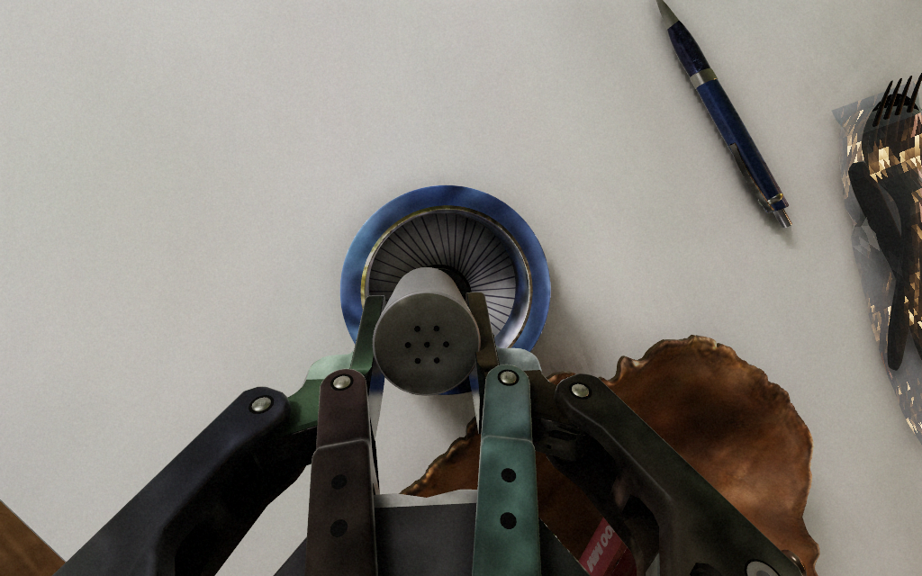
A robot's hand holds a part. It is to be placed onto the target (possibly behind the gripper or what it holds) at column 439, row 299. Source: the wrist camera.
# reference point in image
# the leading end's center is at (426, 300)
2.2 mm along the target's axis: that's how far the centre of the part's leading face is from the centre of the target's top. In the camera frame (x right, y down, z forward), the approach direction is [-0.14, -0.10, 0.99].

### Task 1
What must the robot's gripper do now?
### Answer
Tilt the part's tail end 3° right and 2° up in the image, pivoting on its leading end. Move the part 6.5 mm right. Then guide it straight on.
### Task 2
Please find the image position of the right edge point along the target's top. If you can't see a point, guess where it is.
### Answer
(470, 299)
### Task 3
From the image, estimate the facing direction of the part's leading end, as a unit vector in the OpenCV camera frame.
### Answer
[-0.08, -0.14, 0.99]
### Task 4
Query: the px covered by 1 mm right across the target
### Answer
2.1
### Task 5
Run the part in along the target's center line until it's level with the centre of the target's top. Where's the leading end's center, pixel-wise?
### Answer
(426, 299)
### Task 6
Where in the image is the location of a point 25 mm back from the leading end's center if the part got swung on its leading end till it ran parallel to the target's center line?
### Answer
(429, 307)
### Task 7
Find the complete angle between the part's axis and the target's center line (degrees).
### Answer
4
